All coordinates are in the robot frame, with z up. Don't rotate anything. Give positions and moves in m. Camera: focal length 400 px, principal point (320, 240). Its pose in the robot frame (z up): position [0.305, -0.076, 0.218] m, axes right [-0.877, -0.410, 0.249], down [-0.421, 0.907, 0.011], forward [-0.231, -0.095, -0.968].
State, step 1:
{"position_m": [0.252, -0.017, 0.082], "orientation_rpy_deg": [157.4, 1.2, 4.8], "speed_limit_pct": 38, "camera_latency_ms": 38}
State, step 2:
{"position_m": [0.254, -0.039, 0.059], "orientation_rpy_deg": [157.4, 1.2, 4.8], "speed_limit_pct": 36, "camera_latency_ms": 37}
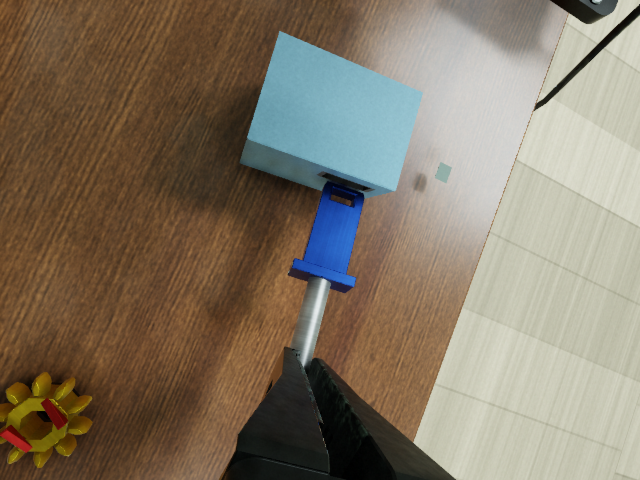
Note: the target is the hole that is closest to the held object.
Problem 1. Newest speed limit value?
36%
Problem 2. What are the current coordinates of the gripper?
[0.254, -0.039, 0.059]
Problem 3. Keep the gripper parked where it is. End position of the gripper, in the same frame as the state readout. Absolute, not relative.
[0.254, -0.039, 0.059]
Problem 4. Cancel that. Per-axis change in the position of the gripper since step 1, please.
[0.002, -0.022, -0.023]
